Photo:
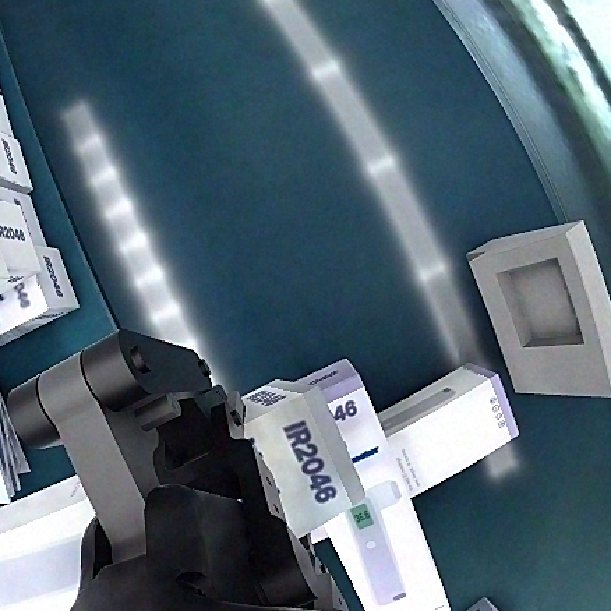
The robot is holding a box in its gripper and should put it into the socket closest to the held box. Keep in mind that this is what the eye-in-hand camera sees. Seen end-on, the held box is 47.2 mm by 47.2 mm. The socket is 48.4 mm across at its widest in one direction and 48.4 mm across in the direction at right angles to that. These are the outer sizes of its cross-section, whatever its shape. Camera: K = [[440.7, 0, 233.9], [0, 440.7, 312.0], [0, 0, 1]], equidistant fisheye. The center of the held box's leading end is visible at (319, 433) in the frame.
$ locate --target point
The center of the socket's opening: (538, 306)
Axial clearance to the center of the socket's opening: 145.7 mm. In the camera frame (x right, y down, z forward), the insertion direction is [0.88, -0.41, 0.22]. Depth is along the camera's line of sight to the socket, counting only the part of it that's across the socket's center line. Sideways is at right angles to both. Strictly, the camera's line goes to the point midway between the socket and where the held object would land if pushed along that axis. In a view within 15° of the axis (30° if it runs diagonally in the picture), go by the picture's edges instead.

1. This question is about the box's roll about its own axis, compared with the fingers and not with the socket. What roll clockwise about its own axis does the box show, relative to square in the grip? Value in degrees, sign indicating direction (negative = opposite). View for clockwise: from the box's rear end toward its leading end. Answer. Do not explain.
-2
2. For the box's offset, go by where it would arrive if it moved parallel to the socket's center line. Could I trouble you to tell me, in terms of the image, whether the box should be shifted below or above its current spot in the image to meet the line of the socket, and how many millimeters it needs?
Below, 8 mm
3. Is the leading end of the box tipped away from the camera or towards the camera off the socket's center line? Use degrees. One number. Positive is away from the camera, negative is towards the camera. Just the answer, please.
1
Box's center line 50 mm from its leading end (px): (207, 492)
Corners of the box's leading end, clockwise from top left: (278, 378), (319, 384), (368, 496), (319, 468)
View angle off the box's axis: 74°
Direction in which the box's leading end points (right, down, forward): [0.88, -0.41, 0.23]
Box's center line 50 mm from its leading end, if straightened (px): (207, 492)
